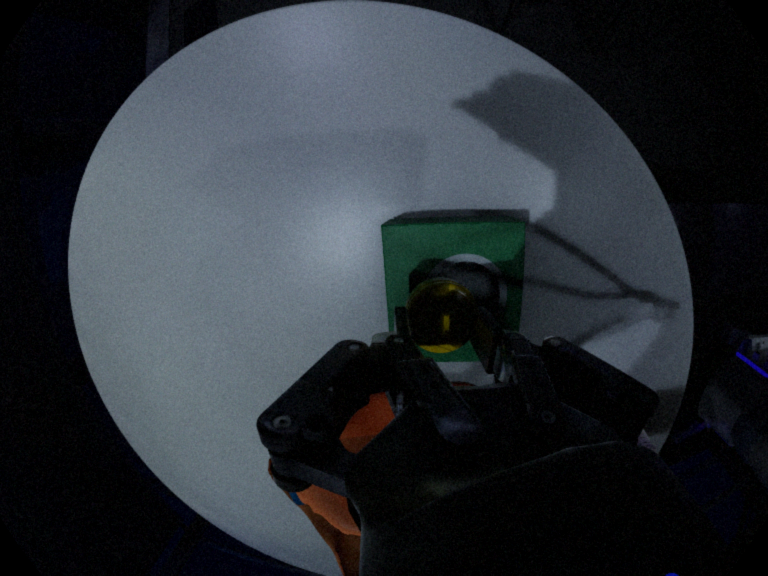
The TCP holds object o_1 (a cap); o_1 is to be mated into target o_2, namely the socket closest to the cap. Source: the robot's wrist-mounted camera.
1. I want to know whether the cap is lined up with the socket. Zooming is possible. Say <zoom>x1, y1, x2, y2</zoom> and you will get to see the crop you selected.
<zoom>330, 160, 540, 370</zoom>
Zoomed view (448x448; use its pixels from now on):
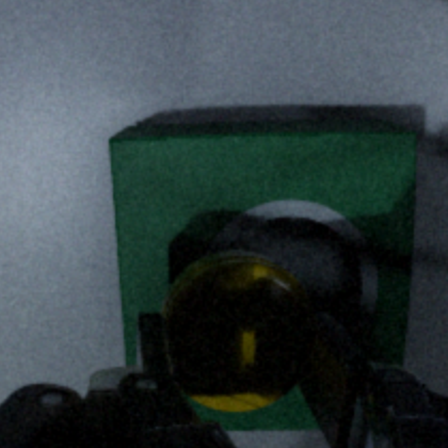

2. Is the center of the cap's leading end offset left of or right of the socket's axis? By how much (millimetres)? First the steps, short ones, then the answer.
Leading end at (233, 323), socket at (289, 289)
Gap along the axis ≈ 7.7 mm
Pushed straight in, it lands at (233, 312)
Its miss has a component of 57.9 px left
Scale that way ≈ 3.58 px/mm
Offset = 57.9 / 3.58 = 16.2 mm
So: left, 16.2 mm

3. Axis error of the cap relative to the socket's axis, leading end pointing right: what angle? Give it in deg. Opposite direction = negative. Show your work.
Leading end at (233, 323)
10 mm back along its center line: (238, 334)
If it were straight, that would be at (233, 338)
The difference has a component of 5.9 px right
At about 3.9 px/mm, that's 5.9 / 3.9 = 1.5 mm
Its rear end leans asin(1.5 / 10) = 9° that way, so its leading end points left
So: -9

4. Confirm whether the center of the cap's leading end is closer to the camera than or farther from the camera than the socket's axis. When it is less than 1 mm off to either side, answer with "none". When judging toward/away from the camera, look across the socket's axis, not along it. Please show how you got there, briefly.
Leading end at (233, 323), socket at (289, 289)
Gap along the axis ≈ 7.7 mm
Pushed straight in, it lands at (233, 312)
Its miss has a component of 16.4 px farther from the camera
Scale that way ≈ 3.36 px/mm
Offset = 16.4 / 3.36 = 4.9 mm
So: farther

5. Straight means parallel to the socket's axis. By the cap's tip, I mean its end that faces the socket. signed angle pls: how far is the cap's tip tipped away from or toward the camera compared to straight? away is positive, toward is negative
+4°

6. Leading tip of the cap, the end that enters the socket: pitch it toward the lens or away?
Toward the lens

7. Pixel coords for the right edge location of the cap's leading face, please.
(304, 311)

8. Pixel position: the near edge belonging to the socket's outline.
(281, 216)

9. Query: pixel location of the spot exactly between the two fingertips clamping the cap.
(232, 346)

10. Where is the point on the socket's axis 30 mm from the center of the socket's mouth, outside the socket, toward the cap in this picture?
(298, 333)

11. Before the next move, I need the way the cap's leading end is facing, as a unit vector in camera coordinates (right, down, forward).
[0.03, -0.23, 0.97]

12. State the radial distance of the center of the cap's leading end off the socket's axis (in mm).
16.9 mm
